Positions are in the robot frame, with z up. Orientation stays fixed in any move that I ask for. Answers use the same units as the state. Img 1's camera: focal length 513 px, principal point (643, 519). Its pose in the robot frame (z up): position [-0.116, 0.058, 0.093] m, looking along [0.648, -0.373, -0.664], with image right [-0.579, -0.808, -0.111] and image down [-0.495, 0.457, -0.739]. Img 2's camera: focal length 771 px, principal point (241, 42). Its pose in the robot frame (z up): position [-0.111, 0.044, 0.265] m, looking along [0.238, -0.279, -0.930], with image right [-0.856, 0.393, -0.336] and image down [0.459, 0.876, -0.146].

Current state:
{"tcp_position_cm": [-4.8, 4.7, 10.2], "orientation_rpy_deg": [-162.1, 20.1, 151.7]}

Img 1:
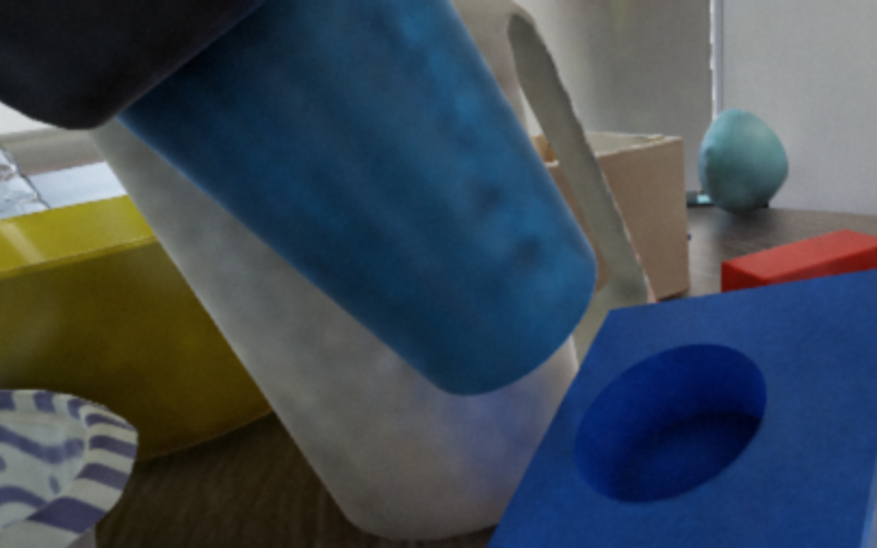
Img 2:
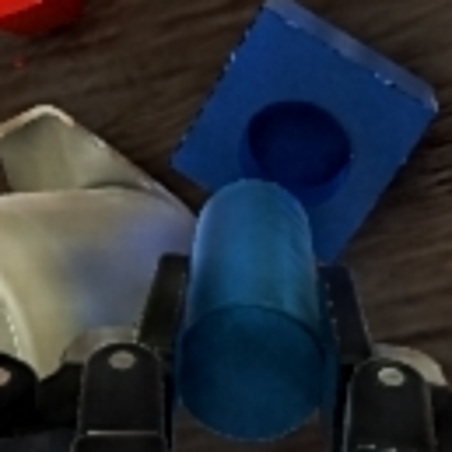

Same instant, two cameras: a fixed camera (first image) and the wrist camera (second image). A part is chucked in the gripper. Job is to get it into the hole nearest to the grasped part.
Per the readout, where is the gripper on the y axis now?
4.7
